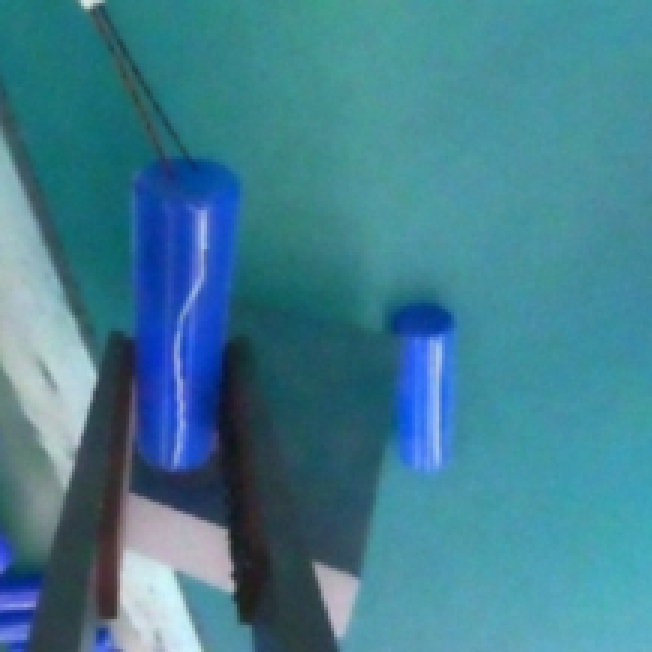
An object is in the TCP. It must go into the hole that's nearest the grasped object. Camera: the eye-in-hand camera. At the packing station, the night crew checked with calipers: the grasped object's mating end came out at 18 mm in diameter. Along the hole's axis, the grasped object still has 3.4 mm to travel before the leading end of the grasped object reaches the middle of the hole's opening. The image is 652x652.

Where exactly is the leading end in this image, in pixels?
[175, 441]
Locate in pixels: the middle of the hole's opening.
[186, 451]
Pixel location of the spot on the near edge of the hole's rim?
[187, 487]
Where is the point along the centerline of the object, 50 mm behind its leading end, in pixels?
[182, 262]
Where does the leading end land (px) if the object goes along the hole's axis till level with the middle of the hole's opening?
[175, 451]
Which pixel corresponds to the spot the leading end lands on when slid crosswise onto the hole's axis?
[185, 441]
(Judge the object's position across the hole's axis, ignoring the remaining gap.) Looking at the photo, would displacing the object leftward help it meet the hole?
No
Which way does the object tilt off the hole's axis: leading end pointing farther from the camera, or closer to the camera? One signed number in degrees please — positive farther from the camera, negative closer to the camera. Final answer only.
0.7
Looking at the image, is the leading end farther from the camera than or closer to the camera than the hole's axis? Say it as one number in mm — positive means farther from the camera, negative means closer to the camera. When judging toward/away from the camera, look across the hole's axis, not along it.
0
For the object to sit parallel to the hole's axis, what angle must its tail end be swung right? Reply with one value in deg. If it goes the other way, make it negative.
-3.3
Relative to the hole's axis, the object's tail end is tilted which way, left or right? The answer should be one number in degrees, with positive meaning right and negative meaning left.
3.3
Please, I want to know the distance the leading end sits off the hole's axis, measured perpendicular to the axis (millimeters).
2 mm
